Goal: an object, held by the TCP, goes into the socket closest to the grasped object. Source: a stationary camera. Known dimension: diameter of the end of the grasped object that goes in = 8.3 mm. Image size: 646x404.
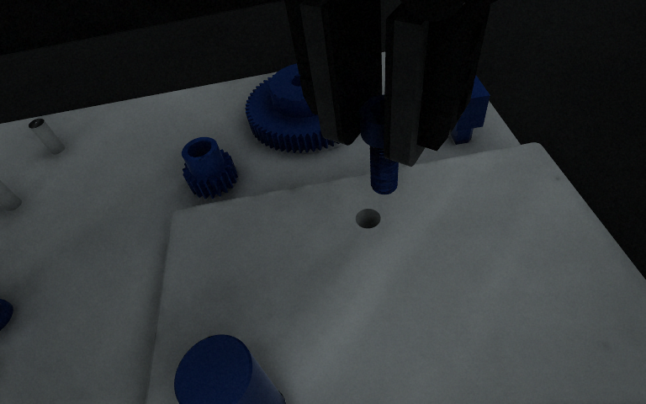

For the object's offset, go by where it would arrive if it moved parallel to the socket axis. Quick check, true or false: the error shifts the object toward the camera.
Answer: True

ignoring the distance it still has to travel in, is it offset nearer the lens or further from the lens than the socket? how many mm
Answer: nearer the lens, 5.9 mm

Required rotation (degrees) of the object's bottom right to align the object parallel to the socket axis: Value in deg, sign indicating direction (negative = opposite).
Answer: 0
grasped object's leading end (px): [384, 184]
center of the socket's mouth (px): [367, 218]
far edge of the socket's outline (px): [367, 208]
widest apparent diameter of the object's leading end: 27 px
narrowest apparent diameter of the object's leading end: 20 px
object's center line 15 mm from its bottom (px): [383, 148]
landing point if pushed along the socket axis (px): [384, 230]
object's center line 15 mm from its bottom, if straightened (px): [383, 148]
